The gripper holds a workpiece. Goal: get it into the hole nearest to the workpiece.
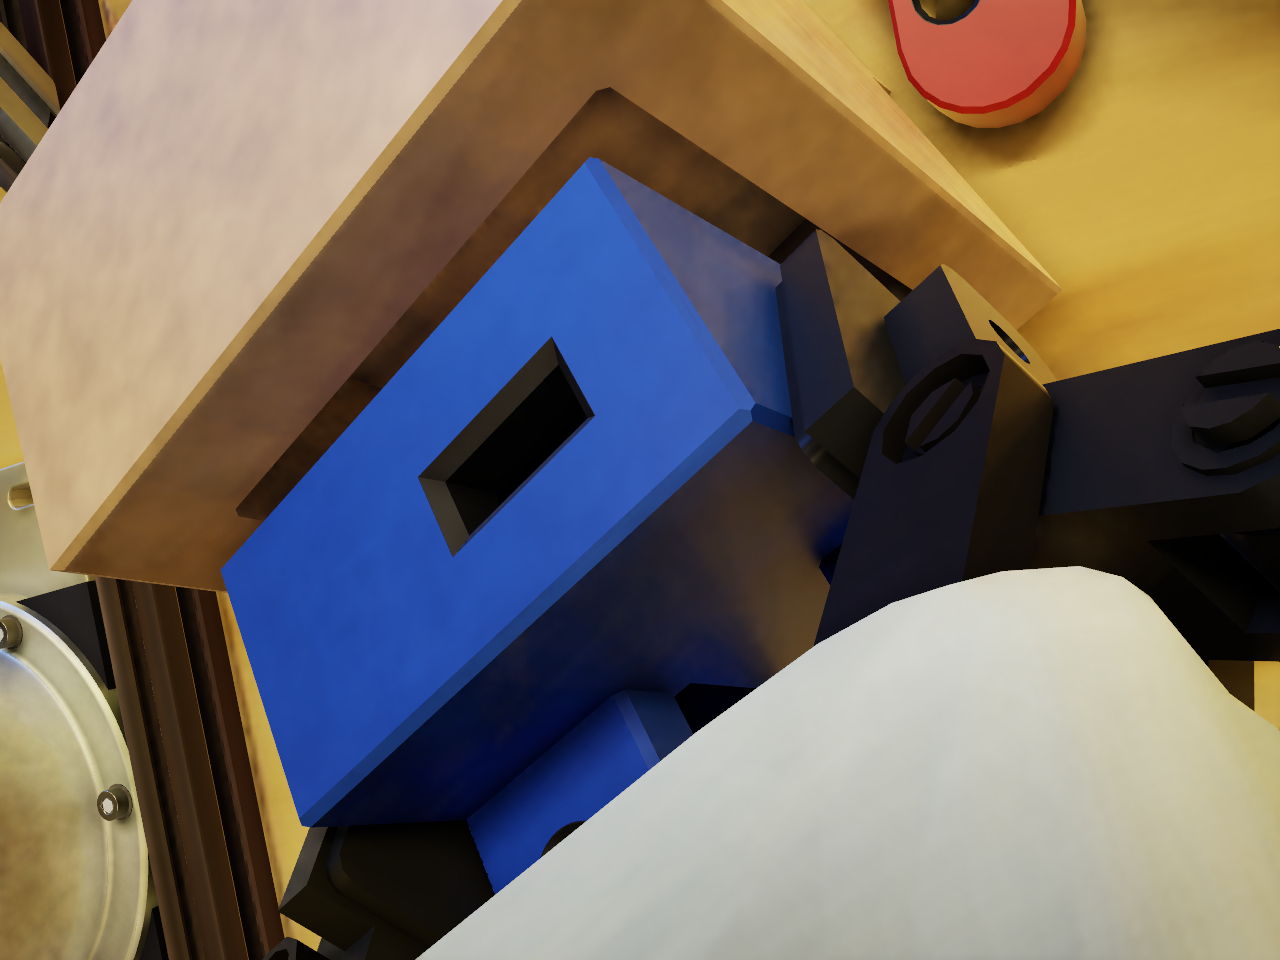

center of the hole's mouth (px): (636, 406)
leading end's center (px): (627, 453)
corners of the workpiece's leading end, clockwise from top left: (587, 147), (954, 362), (649, 626), (213, 568)
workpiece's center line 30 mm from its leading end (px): (739, 655)
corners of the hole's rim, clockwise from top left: (603, 82), (957, 320), (655, 592), (230, 514)
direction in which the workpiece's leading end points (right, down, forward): [-0.42, -0.76, 0.50]
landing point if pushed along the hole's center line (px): (592, 392)
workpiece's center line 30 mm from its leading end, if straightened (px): (741, 653)
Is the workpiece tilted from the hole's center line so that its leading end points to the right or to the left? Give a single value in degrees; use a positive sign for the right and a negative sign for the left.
1
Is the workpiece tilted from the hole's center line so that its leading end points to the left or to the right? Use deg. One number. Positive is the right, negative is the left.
1
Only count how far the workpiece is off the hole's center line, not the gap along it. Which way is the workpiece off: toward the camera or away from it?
Toward the camera, 7.7 mm.
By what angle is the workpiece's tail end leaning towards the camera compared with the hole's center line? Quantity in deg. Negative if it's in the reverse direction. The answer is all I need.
-1
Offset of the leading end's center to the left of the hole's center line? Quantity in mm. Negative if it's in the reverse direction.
4.0
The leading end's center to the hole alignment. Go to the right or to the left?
right
